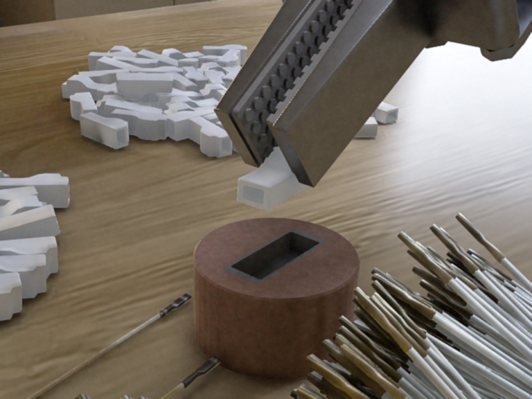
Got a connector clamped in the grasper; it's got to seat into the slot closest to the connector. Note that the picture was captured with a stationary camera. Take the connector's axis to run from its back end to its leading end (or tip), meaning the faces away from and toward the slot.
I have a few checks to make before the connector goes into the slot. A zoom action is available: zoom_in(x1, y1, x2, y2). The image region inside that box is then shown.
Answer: zoom_in(150, 120, 380, 350)
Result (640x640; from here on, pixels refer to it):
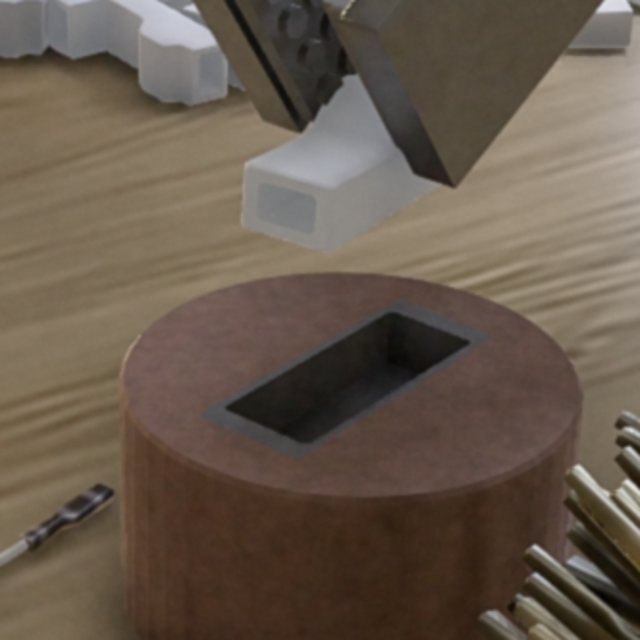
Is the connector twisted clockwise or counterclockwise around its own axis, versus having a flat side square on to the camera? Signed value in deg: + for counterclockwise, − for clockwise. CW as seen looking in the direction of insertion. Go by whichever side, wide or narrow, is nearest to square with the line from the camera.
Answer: -28
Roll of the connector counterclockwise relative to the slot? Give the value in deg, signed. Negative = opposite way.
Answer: +8
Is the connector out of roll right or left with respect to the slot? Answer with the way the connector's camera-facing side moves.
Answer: Right
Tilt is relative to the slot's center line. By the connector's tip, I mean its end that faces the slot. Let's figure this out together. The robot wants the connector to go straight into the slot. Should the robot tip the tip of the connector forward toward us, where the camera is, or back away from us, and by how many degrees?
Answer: Back away from us, 3 degrees.
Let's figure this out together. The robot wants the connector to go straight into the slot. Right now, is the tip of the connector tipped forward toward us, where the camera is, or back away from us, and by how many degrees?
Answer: Forward toward us, 3 degrees.
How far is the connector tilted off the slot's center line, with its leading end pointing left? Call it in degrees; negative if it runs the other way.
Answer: +2
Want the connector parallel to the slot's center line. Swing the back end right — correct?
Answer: No
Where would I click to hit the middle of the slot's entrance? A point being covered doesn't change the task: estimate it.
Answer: [351, 374]
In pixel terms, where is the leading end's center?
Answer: [356, 199]
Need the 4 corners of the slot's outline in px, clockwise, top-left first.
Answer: [221, 408], [391, 310], [473, 342], [306, 445]
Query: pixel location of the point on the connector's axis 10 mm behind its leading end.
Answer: [363, 102]
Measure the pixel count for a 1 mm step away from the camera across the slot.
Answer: 4.9
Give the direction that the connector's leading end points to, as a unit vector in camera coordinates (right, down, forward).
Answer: [-0.07, 0.92, 0.38]
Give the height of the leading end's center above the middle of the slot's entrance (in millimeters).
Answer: 19.5
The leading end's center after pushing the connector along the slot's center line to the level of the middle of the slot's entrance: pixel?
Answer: [349, 376]
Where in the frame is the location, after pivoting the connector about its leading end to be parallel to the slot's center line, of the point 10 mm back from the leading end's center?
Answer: [360, 103]
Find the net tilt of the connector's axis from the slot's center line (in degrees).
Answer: 3
